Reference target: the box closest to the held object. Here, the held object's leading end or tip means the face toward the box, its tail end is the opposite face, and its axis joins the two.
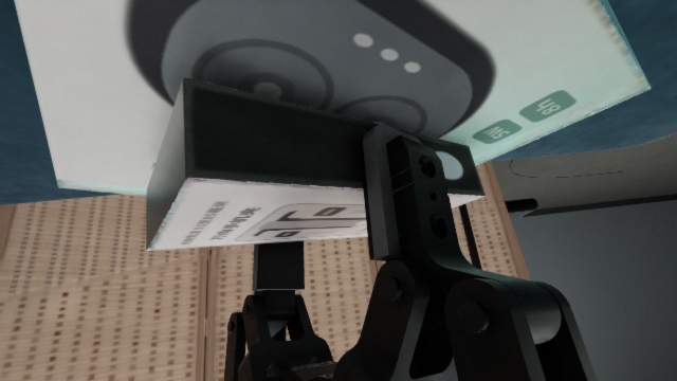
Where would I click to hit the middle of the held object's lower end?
(317, 167)

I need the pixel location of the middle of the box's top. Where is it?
(328, 142)

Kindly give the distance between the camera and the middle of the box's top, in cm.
11.8 cm

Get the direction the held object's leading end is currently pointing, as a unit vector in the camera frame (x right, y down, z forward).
[-0.18, -0.94, 0.29]

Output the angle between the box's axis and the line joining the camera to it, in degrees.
61

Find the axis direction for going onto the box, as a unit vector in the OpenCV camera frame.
[-0.11, -0.93, 0.34]

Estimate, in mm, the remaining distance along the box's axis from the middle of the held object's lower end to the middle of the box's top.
6 mm

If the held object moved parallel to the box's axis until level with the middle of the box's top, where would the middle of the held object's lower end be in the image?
(316, 154)

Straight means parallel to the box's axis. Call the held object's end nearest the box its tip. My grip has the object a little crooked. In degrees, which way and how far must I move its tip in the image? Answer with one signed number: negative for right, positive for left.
-4°

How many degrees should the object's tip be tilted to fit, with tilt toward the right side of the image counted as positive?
4°

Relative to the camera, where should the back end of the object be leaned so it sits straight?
Toward the camera

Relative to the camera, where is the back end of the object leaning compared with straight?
Away from the camera

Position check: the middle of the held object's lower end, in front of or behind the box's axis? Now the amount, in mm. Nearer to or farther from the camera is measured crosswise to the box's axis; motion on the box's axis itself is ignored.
9 mm behind
